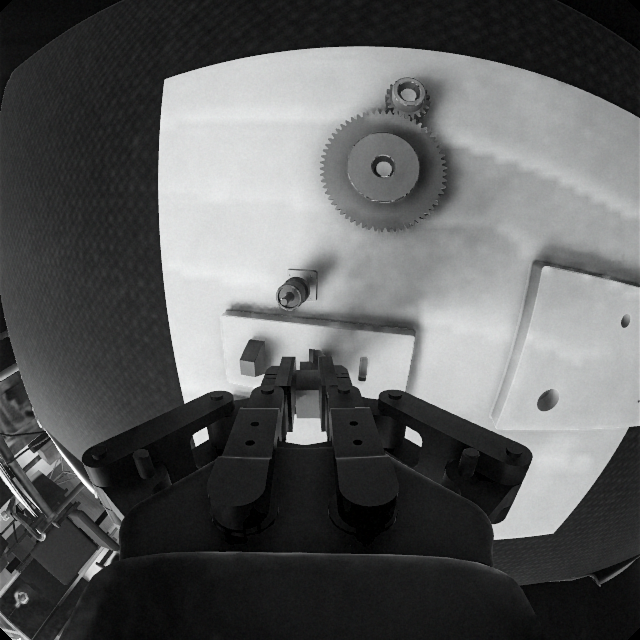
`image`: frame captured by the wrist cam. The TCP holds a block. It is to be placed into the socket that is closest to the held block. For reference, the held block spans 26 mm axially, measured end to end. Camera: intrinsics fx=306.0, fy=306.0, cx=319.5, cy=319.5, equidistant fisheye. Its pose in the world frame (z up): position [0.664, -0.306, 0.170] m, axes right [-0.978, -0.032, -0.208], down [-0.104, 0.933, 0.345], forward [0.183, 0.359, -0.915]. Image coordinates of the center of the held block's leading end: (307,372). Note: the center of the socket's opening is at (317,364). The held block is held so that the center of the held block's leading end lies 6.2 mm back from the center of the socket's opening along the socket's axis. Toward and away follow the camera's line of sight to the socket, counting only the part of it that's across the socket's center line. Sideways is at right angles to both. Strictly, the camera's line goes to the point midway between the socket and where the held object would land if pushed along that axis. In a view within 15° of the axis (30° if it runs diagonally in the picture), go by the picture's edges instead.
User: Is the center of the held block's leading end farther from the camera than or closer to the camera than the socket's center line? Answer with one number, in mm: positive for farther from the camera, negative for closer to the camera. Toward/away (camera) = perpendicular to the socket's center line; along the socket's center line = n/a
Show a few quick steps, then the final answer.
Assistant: Leading end at (307,372), socket at (317,364)
Gap along the axis ≈ 6.2 mm
Pushed straight in, it lands at (310,367)
Its miss has a component of 6.1 px farther from the camera
Scale that way ≈ 1.43 px/mm
Offset = 6.1 / 1.43 = 4.3 mm
=> 4.3
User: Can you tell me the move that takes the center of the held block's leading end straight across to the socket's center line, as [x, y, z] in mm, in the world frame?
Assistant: [-4.2, -3.0, 0.0]
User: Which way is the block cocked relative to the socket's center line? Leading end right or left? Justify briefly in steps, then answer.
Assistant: Leading end at (307,372)
20 mm back along its center line: (307,396)
If it were straight, that would be at (298,391)
The difference has a component of 10.7 px right
At about 1.9 px/mm, that's 10.7 / 1.9 = 5.6 mm
Its tail end leans asin(5.6 / 20) = 16° that way, so its leading end points left
=> Left
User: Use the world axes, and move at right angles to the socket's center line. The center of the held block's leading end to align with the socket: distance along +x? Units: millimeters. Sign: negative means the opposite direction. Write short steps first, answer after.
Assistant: Move right ≈ 2.9 mm, along [-0.94, 0.35, 0.00]
Move farther from the camera ≈ -4.3 mm, along [0.35, 0.94, 0.00]
x: 2.9 × -0.94 + -4.3 × 0.35 = -4.2 mm
=> -4.2
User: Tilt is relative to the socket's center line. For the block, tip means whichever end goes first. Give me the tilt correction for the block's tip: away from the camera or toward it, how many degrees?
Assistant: Away from the camera, 4°
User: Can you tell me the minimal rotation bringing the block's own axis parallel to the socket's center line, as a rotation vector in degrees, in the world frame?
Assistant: [9, 14, 0]
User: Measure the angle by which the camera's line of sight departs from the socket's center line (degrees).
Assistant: 31
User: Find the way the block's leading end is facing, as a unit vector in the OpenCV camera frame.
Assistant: [-0.03, -0.50, 0.86]
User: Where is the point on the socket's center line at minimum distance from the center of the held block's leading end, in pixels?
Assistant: (314,369)
